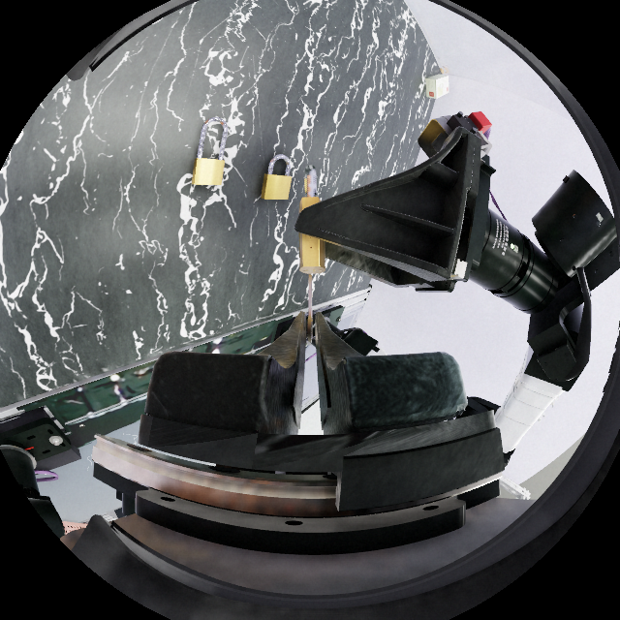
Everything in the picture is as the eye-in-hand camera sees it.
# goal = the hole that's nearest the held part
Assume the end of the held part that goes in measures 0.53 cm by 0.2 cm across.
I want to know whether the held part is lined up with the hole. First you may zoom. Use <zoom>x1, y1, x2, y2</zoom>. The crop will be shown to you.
<zoom>260, 240, 360, 340</zoom>
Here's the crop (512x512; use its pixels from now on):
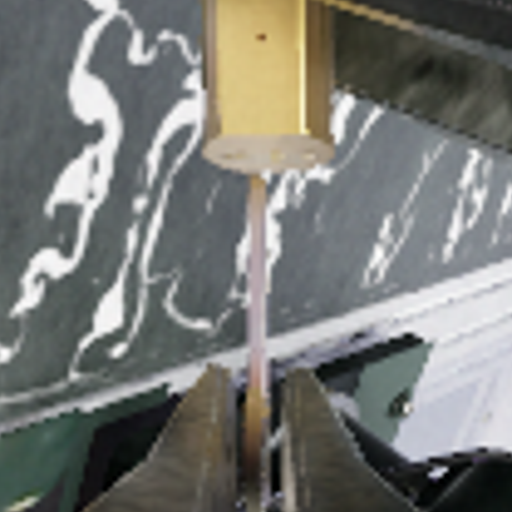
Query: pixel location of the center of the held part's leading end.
(257, 176)
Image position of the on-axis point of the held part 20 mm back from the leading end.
(257, 342)
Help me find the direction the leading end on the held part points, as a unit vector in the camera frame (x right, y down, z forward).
[0.00, -1.00, -0.02]
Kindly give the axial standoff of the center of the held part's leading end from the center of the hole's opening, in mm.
2
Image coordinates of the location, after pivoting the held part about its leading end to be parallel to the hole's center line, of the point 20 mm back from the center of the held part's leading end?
(260, 342)
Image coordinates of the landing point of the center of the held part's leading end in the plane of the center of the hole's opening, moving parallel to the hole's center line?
(257, 159)
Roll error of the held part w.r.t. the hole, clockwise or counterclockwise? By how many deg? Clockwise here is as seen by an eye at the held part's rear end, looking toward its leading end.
Hard to tell from this view: somewhere between 25° clockwise and 28° counterclockwise. A closer look or another angle would help.
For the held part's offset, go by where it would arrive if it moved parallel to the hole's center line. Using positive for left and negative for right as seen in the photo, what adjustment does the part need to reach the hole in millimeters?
-2 mm
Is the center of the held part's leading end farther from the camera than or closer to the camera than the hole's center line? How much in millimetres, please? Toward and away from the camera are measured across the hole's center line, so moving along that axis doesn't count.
Unclear from this view: somewhere between 15 mm closer and 15 mm farther. I'd look again from closer, or from another side.
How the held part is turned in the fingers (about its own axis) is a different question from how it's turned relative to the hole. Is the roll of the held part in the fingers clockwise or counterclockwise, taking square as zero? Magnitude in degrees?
Can't tell exactly from this view: somewhere between 2° clockwise and 51° counterclockwise. A closer look or another angle would help.
